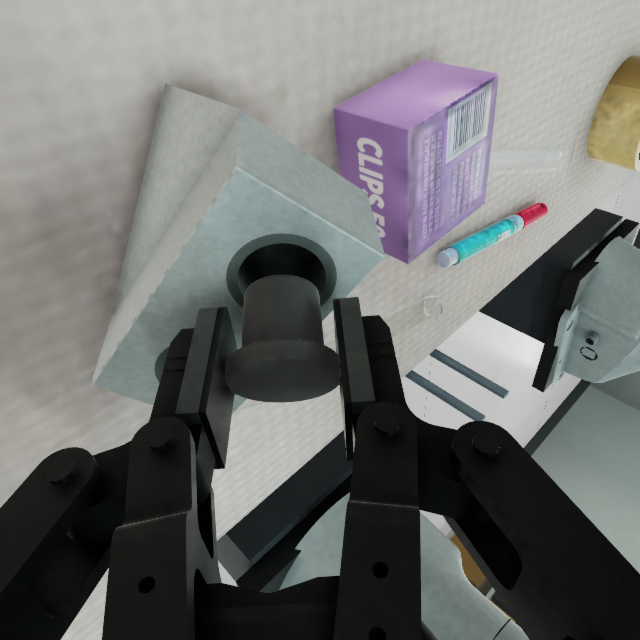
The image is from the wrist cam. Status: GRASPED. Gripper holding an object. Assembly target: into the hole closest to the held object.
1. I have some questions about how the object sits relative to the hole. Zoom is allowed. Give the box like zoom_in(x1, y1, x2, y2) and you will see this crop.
zoom_in(180, 190, 430, 440)
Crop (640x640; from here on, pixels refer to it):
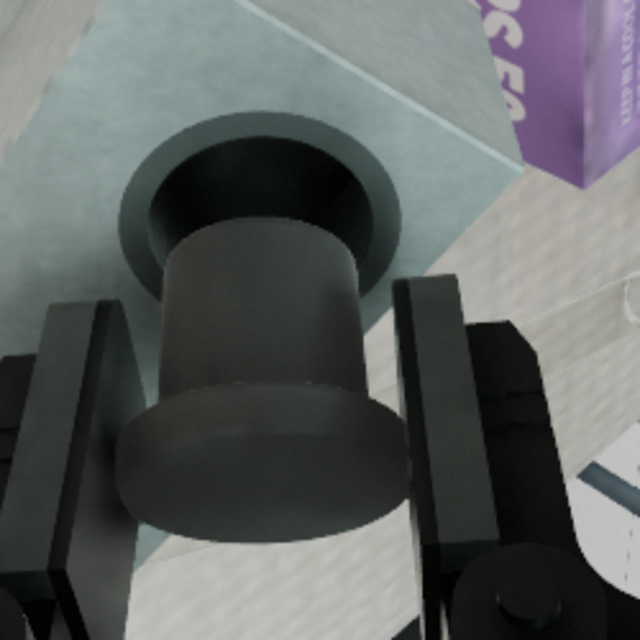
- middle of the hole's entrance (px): [261, 230]
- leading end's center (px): [260, 264]
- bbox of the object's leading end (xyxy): [164, 210, 355, 312]
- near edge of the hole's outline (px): [257, 136]
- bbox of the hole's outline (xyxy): [147, 137, 373, 313]
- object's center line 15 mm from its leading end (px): [263, 384]
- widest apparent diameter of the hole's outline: 226 px
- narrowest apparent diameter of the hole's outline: 176 px
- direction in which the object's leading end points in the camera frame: [-0.06, -0.87, 0.48]
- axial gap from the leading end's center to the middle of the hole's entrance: 6.3 mm
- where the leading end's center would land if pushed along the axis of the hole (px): [258, 229]
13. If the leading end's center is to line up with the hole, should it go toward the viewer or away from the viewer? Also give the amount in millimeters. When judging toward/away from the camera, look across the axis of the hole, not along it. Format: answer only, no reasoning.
0.2 mm away
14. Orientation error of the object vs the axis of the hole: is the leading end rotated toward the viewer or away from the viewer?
toward
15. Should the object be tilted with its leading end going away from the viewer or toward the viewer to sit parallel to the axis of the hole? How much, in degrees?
18 degrees away
